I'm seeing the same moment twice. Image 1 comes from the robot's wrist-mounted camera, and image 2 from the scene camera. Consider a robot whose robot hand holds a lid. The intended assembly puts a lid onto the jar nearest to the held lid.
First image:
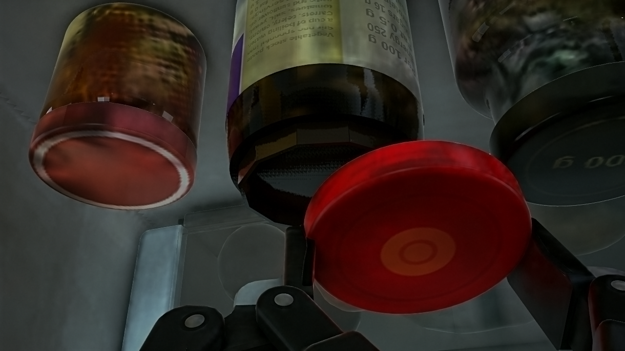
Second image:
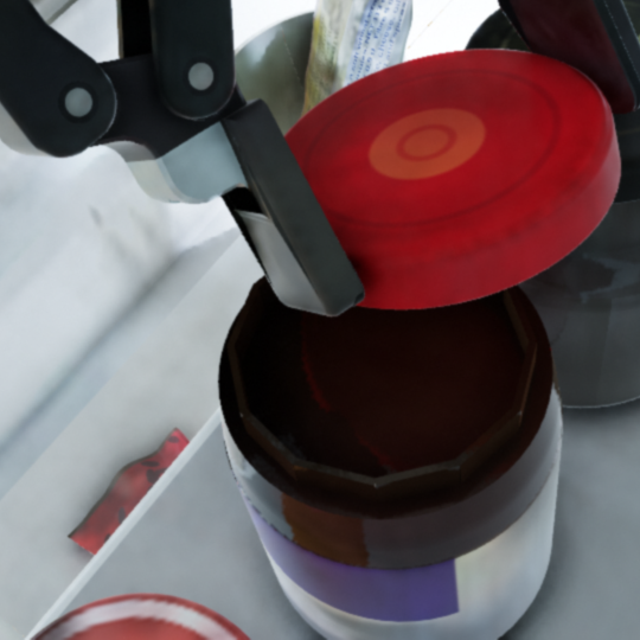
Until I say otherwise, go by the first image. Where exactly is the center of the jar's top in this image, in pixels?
[326, 192]

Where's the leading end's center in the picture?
[411, 223]

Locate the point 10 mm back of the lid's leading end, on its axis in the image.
[417, 249]

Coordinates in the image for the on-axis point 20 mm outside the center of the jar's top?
[328, 248]

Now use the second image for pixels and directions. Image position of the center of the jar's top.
[377, 343]

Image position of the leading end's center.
[439, 190]

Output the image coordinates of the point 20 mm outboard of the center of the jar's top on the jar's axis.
[368, 281]

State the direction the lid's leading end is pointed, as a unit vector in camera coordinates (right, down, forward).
[0.33, 0.74, 0.59]

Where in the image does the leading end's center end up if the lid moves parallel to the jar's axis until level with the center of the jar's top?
[441, 244]

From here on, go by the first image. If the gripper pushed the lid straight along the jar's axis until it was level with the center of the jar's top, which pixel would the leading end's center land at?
[405, 176]

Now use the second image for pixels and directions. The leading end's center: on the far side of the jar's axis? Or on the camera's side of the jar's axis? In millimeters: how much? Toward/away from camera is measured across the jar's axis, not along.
22.0 mm to the far side

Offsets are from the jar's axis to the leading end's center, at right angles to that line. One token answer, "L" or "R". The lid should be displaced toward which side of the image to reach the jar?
L

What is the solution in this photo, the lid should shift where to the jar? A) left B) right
A

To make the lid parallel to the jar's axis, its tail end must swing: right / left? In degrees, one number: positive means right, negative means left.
9

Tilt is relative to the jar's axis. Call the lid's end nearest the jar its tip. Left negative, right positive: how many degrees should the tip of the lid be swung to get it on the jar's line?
-9°

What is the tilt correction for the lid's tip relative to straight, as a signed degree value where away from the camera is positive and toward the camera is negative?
+13°

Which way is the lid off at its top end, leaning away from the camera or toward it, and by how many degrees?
Away from the camera, 13°
